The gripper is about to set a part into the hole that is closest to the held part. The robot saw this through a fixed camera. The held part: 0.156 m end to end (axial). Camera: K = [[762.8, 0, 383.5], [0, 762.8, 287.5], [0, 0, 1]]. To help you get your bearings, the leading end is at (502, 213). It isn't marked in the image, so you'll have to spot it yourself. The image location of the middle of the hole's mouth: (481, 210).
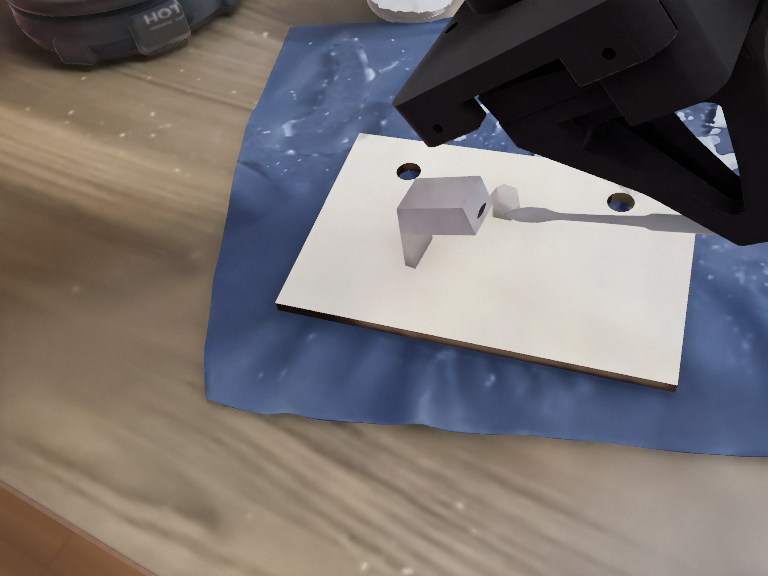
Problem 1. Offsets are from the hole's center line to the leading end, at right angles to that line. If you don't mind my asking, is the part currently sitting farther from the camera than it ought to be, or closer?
closer
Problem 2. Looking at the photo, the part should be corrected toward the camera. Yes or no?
No
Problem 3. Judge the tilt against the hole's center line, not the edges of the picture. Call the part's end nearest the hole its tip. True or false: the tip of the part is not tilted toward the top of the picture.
False
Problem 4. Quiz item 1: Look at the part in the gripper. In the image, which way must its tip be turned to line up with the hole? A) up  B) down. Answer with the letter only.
B
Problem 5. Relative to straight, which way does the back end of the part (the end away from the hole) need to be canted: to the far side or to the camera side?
Camera side
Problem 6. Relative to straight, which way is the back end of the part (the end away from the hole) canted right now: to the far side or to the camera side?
Far side
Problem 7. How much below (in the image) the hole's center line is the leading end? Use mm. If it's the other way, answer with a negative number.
1
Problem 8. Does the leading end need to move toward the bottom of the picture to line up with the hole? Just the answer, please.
No
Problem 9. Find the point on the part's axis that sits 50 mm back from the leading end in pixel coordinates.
(650, 222)
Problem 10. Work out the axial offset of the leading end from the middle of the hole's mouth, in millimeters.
10 mm
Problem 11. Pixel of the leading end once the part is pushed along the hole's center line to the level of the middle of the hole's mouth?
(478, 213)
